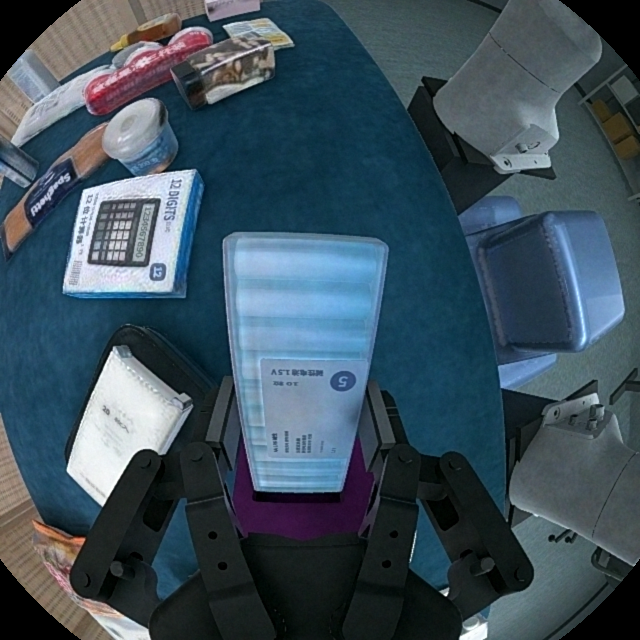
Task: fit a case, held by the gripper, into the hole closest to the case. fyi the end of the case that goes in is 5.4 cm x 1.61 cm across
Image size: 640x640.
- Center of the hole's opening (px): (298, 489)
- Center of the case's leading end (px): (298, 483)
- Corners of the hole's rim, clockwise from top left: (254, 474), (342, 475), (345, 502), (251, 501)
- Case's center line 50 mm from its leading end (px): (299, 434)
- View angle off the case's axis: 30 deg
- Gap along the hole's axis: 5.1 mm
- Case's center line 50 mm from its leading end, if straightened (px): (299, 441)
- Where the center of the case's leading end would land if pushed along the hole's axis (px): (298, 486)
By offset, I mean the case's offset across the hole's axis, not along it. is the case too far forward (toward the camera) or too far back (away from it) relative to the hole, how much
too far back, 2.3 mm
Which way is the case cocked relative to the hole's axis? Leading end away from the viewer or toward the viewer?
Toward
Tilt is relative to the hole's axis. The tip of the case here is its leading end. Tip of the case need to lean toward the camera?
No
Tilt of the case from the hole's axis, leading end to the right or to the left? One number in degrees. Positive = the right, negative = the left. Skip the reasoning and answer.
0
